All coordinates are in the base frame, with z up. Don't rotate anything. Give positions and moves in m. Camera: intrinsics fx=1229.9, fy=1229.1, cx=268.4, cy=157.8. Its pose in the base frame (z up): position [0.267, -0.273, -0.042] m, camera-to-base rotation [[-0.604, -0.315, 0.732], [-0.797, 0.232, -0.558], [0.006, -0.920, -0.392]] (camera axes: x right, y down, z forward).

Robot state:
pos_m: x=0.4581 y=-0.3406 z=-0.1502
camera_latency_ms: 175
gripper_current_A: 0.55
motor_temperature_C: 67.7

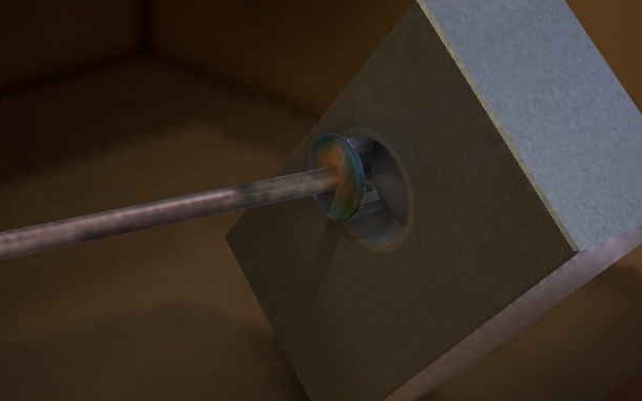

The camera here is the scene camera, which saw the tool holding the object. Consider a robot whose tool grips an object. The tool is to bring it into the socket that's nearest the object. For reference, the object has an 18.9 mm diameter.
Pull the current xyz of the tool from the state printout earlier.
x=0.4581 y=-0.3406 z=-0.1502

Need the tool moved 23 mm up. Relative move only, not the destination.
x=0.0000 y=0.0000 z=0.0230
